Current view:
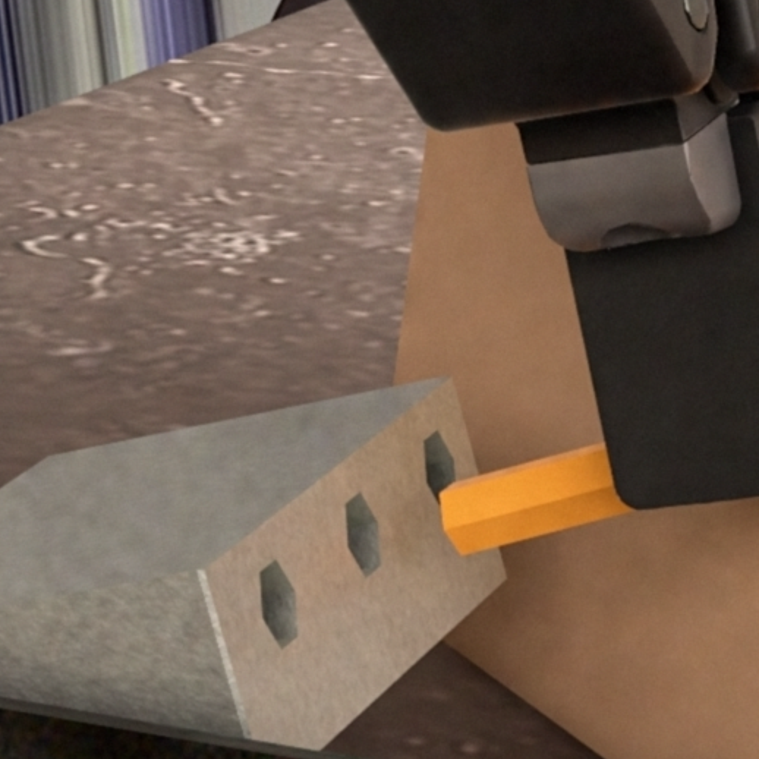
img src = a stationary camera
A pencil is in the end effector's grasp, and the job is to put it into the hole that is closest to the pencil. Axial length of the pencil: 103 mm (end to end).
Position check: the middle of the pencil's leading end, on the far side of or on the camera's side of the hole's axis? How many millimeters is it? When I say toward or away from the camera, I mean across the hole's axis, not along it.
8.0 mm to the far side
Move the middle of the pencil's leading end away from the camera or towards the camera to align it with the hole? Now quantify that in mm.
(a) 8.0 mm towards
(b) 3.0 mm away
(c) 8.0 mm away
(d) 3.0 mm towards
a
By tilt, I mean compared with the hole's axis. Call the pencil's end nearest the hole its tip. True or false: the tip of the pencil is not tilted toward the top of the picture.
True
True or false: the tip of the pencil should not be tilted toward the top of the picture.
False
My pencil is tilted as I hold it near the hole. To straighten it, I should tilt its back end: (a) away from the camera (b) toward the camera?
a
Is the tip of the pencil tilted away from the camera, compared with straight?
Yes
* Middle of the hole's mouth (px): [363, 534]
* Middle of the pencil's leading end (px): [457, 519]
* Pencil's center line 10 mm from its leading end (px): [544, 495]
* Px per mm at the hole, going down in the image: 10.0
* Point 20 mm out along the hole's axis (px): [546, 500]
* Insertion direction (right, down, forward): [-0.91, 0.16, 0.39]
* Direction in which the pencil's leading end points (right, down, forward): [-0.87, 0.22, 0.43]
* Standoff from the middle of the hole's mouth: 7.1 mm
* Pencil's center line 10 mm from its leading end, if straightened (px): [548, 501]
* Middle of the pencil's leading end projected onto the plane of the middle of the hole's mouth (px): [393, 531]
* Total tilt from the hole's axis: 5°
